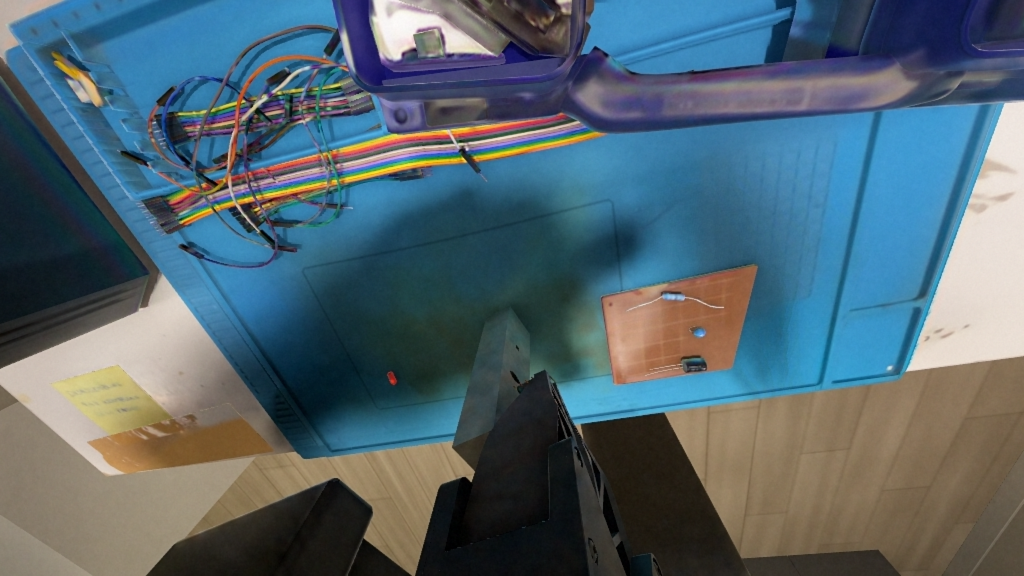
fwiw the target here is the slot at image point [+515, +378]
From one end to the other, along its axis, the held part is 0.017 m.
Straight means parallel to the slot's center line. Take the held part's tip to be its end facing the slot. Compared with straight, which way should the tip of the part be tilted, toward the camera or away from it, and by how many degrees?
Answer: Away from the camera, 8°
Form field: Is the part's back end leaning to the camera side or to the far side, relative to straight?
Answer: The back end leans 8° to the far side.
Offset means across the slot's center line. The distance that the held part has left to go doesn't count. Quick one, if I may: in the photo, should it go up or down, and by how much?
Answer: Up, 6.3 mm
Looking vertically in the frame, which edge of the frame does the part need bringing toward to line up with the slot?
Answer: The top edge
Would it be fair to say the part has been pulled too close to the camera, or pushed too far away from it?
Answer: pulled
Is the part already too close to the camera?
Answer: Yes
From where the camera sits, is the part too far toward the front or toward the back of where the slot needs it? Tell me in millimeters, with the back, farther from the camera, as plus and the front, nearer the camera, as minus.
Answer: -6.7 mm
